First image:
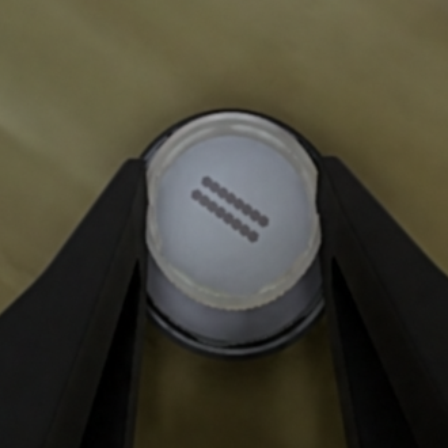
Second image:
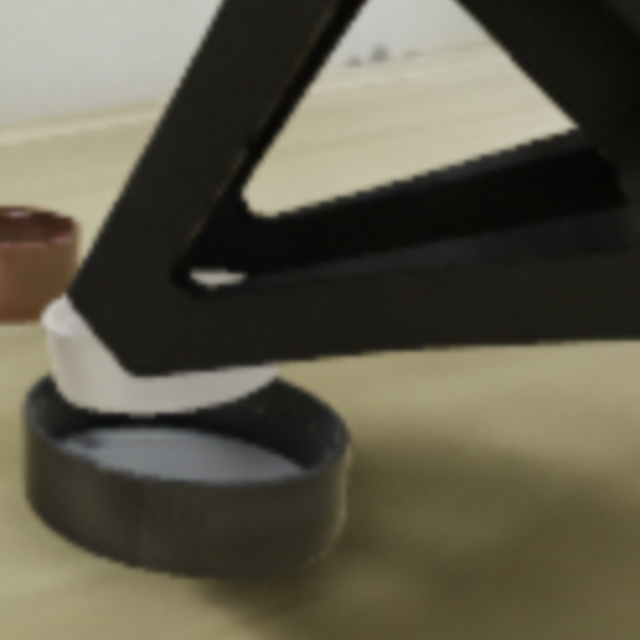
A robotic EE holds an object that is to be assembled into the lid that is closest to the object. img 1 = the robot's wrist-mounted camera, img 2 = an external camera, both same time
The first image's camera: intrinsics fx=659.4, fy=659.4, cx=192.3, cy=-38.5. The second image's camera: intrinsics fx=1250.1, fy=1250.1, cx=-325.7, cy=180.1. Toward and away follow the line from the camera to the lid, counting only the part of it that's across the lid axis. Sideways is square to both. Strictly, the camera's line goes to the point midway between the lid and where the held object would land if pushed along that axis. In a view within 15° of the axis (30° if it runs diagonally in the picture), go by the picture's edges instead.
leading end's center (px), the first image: (231, 215)
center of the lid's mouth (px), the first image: (231, 227)
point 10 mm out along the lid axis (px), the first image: (233, 228)
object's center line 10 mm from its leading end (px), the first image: (232, 203)
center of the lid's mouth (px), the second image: (179, 413)
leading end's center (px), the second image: (164, 375)
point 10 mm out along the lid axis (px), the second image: (181, 348)
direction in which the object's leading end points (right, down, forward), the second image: [0.23, 0.96, 0.14]
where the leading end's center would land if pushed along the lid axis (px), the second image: (163, 410)
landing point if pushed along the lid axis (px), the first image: (231, 214)
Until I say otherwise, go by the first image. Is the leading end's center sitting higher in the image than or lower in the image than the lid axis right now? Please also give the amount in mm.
higher, 2 mm
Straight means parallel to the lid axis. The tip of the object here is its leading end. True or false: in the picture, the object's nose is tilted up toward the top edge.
False
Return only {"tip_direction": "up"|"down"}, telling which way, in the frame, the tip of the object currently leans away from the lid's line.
{"tip_direction": "down"}
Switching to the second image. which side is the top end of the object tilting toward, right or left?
left
